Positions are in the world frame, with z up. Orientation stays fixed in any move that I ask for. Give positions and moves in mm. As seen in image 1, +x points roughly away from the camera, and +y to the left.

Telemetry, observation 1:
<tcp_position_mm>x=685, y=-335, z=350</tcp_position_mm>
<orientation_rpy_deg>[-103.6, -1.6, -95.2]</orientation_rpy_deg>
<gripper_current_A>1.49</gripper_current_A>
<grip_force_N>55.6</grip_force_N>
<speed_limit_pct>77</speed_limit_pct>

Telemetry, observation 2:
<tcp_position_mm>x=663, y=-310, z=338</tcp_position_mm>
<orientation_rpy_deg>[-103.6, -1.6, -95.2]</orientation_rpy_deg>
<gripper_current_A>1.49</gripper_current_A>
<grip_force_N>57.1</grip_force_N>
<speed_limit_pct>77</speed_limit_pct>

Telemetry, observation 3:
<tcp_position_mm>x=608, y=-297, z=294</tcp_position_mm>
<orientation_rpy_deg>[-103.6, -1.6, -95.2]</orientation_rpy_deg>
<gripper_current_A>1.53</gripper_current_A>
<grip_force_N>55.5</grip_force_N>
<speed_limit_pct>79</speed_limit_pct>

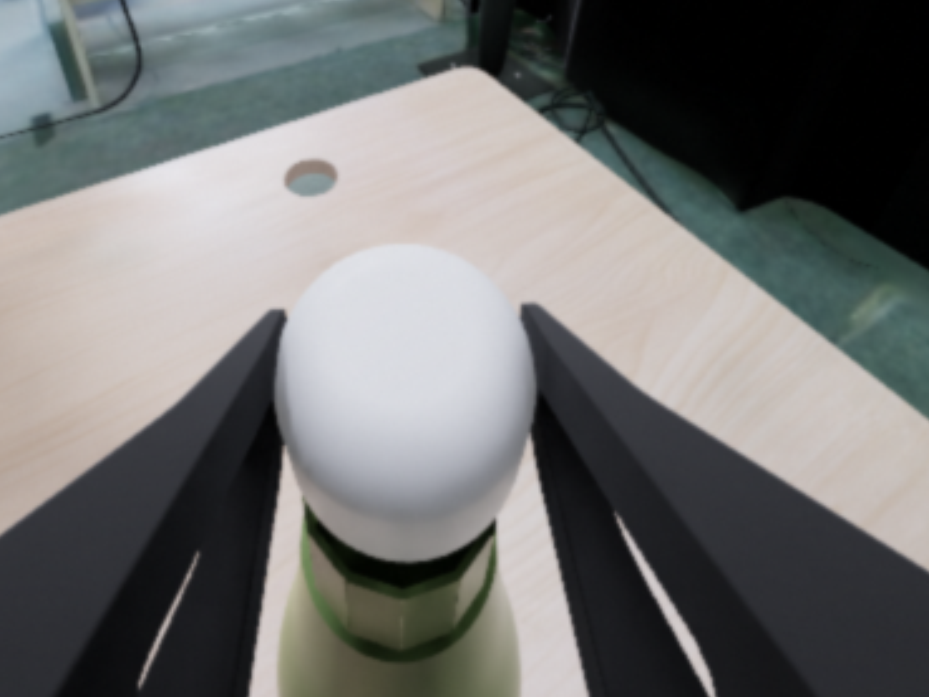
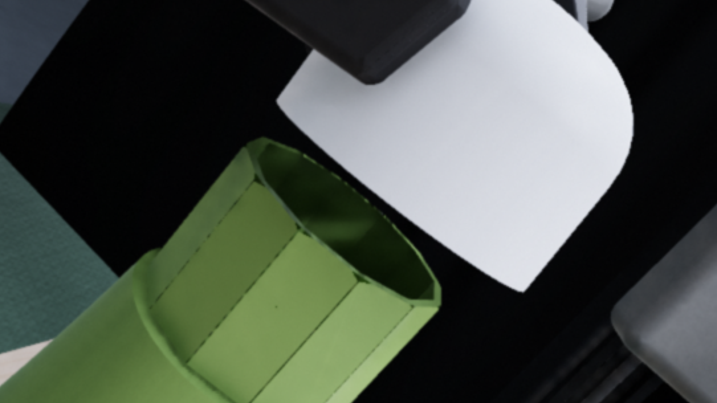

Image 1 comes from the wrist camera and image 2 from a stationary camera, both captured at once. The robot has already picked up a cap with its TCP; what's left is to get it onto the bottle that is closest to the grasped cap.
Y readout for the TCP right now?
-297
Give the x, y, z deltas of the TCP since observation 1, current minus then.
x=-77, y=38, z=-56
